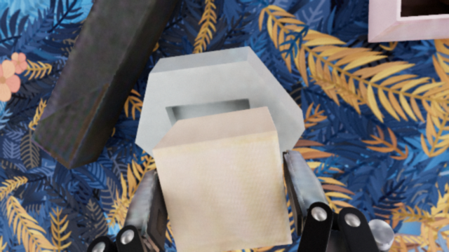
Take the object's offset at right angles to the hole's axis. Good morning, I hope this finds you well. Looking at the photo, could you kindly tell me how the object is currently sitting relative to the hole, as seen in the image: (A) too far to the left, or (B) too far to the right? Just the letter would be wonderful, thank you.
B

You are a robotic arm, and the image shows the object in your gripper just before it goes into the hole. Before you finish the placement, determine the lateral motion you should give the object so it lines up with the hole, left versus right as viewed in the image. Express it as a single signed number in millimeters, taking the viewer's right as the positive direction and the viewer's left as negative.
-13.0 mm

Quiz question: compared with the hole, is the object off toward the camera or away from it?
Toward it

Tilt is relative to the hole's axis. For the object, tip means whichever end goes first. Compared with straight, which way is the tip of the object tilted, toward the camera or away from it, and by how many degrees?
Away from the camera, 22°

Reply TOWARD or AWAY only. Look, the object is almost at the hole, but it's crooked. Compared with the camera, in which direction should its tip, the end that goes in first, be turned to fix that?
TOWARD
